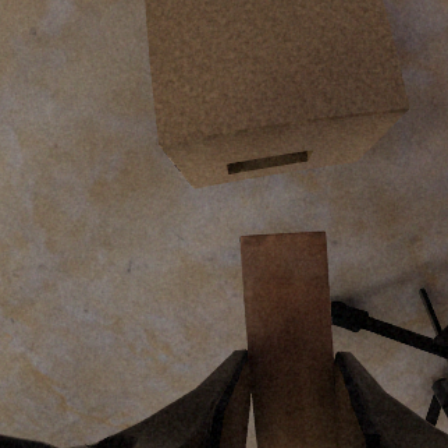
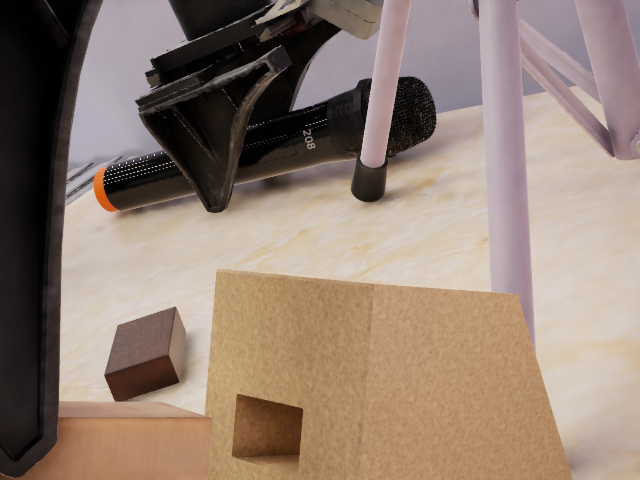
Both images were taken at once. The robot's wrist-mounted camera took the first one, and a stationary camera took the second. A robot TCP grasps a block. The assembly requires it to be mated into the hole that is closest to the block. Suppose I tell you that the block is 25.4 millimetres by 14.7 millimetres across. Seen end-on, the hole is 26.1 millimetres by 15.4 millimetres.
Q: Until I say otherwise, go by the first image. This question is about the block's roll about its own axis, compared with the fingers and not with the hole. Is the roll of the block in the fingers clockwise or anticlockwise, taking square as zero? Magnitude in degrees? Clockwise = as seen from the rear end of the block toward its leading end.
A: 6 degrees clockwise
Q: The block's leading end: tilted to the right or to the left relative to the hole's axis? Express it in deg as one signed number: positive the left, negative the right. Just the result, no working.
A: -7
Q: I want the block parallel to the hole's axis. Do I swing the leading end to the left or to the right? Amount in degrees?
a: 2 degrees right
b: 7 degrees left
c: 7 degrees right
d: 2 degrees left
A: b
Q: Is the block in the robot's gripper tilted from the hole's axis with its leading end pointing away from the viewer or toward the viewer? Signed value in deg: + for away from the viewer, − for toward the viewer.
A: 0
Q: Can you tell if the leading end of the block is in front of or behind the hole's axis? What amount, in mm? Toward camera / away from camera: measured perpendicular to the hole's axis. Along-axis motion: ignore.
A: 2 mm behind
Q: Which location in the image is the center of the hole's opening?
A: (269, 162)
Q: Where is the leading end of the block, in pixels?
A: (281, 234)
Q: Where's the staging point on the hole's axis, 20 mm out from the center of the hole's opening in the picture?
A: (280, 226)
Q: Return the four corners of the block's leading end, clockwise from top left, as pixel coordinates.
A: (239, 235), (326, 230), (319, 233), (241, 238)
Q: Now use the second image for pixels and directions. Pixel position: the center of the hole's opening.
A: (266, 433)
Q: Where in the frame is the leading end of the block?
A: (185, 442)
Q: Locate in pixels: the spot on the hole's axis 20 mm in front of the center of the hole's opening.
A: (194, 435)
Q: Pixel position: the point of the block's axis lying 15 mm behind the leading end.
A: (123, 442)
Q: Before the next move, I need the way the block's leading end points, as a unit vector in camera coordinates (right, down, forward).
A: [0.84, 0.07, 0.53]
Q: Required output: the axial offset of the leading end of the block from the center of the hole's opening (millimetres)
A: 22
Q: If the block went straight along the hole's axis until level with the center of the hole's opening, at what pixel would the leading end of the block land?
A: (265, 440)
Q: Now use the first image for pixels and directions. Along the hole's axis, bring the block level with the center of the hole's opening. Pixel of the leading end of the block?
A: (269, 163)
